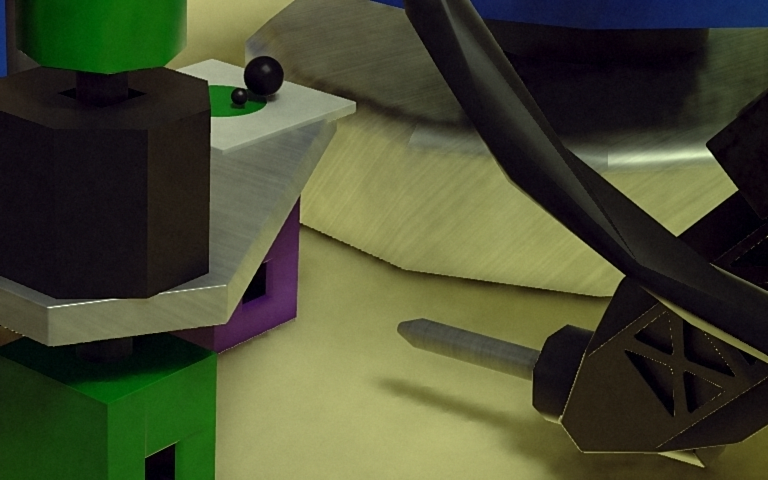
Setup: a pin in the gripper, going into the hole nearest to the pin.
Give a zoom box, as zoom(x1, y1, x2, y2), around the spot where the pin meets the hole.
zoom(130, 40, 570, 480)
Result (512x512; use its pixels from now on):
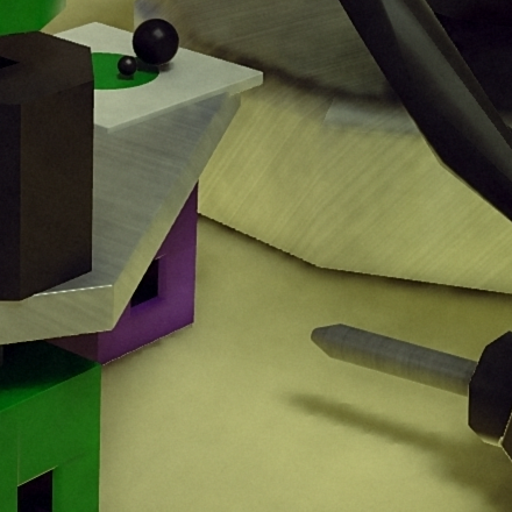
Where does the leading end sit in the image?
x=313, y=334
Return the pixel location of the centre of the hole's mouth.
x=147, y=284
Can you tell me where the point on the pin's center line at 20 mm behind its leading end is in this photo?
x=435, y=369
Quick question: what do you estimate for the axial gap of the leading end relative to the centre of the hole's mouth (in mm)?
33.1
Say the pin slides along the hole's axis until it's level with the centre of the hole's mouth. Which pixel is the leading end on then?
x=136, y=267
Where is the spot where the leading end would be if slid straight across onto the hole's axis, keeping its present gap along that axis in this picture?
x=322, y=351
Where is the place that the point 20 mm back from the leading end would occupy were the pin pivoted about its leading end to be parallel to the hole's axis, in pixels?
x=430, y=378
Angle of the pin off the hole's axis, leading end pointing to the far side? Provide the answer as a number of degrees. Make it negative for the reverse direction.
-1
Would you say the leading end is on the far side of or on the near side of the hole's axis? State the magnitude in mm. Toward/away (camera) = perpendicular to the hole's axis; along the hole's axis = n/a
3.9 mm to the near side
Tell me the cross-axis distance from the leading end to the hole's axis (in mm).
4.3
